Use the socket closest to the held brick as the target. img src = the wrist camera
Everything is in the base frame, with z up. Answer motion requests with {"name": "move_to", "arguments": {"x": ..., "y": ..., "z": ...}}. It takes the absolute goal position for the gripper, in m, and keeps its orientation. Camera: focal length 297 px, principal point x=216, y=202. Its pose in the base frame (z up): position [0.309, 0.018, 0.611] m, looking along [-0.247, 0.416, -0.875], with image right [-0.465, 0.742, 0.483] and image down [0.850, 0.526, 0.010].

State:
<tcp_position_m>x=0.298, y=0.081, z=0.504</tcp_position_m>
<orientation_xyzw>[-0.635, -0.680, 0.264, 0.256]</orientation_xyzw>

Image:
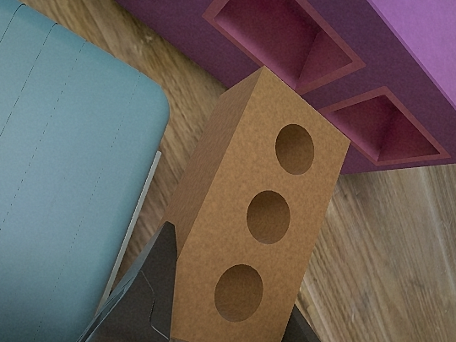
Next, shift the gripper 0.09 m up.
{"name": "move_to", "arguments": {"x": 0.298, "y": 0.081, "z": 0.594}}
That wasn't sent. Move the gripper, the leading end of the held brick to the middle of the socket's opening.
{"name": "move_to", "arguments": {"x": 0.274, "y": 0.060, "z": 0.507}}
